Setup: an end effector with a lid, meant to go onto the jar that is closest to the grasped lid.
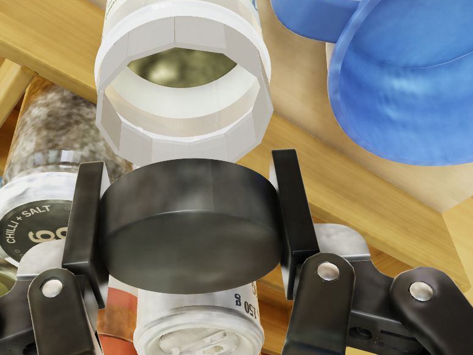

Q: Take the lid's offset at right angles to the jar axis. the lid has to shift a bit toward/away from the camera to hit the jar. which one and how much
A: toward, 30 mm

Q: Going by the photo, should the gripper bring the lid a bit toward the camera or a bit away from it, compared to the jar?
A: A bit toward the camera, 30 mm.

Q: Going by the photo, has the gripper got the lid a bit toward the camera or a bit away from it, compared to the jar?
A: A bit away from the camera, 30 mm.

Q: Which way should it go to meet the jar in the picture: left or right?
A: Left

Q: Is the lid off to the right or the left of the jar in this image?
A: The right

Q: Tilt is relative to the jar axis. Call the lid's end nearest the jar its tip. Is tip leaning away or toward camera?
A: toward
